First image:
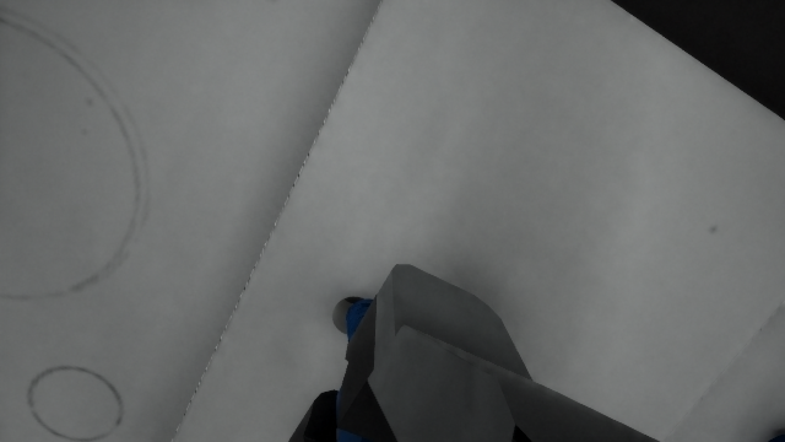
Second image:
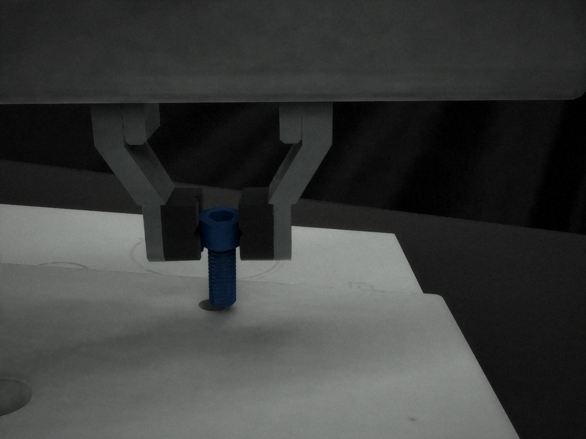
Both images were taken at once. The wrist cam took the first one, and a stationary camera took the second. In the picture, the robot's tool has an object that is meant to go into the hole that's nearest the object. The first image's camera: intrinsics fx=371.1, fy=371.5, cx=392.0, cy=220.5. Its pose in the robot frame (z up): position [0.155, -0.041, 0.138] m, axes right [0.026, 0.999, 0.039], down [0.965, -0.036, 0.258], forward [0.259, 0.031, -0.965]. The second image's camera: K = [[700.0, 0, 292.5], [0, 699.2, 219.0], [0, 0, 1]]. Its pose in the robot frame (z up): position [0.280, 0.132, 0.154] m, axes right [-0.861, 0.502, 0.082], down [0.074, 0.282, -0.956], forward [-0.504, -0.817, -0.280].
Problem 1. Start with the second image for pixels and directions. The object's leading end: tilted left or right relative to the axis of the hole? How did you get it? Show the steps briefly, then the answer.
Leading end at (222, 300)
20 mm back along its center line: (221, 241)
If it were straight, that would be at (226, 237)
The difference has a component of 4.8 px left
At about 3.43 px/mm, that's 4.8 / 3.43 = 1.4 mm
Its back end leans asin(1.4 / 20) = 4° that way, so its leading end points right
Final answer: right

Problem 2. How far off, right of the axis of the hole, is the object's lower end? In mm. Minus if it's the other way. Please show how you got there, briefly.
Leading end at (222, 300), hole at (213, 304)
Gap along the axis ≈ 2.4 mm
Pushed straight in, it lands at (222, 307)
Its miss has a component of 8.8 px right
Scale that way ≈ 3.3 px/mm
Offset = 8.8 / 3.3 = 2.7 mm
Final answer: 2.7

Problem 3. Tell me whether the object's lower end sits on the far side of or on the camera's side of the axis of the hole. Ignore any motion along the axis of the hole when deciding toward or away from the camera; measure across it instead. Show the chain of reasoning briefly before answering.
The second image: leading end at (222, 300), hole at (213, 304)
The first image: leading end at (366, 314), hole at (353, 316)
Let g be the gap along the axis, d the offset away from the second image's camera, and s the offset to the right in the second image
s ≈ 2.7 mm
In the second image it looks 1.5 mm out along the axis: 0.92 g + 0.4 d = 1.5
In the first image it looks 2.4 mm across the axis (right is positive): -0.96 d + 0.28 s = 2.4
Solving: g = 2.4 mm, d = -1.7 mm
Final answer: camera's side

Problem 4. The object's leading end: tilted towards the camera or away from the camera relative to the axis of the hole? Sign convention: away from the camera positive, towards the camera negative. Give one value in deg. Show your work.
Leading end at (222, 300)
20 mm back along its center line: (221, 241)
If it were straight, that would be at (226, 237)
The difference has a component of 3.5 px towards the camera
At about 1.07 px/mm, that's 3.5 / 1.07 = 3.3 mm
Its back end leans asin(3.3 / 20) = 9° that way, so its leading end points away from the camera
Final answer: 9
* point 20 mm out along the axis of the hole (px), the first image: (346, 380)
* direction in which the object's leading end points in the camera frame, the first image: [-0.16, -0.38, 0.91]
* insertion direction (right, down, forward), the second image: [-0.08, 0.96, 0.28]
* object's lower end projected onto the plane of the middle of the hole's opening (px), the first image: (366, 309)
